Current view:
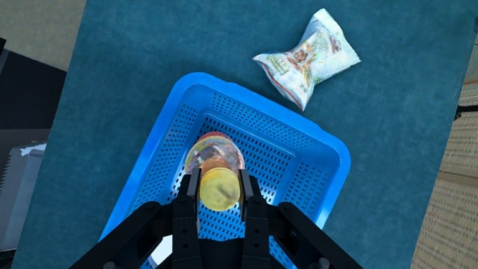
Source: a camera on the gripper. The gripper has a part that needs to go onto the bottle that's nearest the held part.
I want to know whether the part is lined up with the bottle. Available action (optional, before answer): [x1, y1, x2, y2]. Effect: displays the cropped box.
[170, 130, 270, 230]
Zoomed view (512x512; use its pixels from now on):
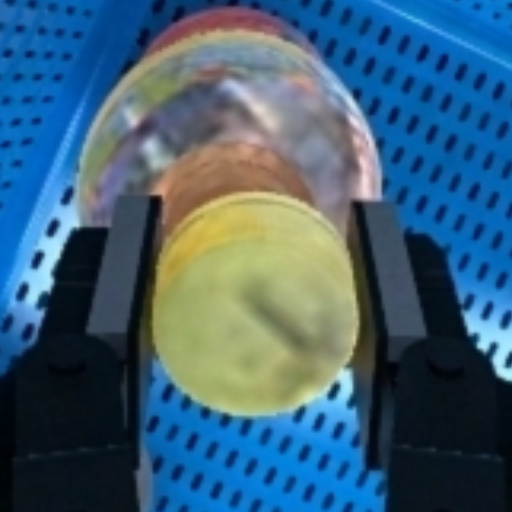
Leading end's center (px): (254,282)
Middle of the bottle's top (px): (229,245)
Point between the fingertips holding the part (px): (255,271)
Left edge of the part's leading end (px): (154,284)
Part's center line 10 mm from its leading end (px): (254,315)
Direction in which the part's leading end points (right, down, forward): [-0.08, -0.26, 0.96]

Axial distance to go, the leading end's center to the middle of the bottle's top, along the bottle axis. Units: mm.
Unclear when looking along the axis: probably 3 to 25 mm. A look from the side would help.

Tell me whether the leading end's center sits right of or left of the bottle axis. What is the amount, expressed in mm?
Right, 4.1 mm

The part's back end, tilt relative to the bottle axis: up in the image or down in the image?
Down

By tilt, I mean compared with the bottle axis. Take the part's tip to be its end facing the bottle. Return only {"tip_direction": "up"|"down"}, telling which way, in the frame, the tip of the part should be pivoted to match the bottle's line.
{"tip_direction": "down"}

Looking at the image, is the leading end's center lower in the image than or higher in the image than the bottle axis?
Lower

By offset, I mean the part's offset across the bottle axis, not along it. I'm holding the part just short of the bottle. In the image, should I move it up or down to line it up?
up
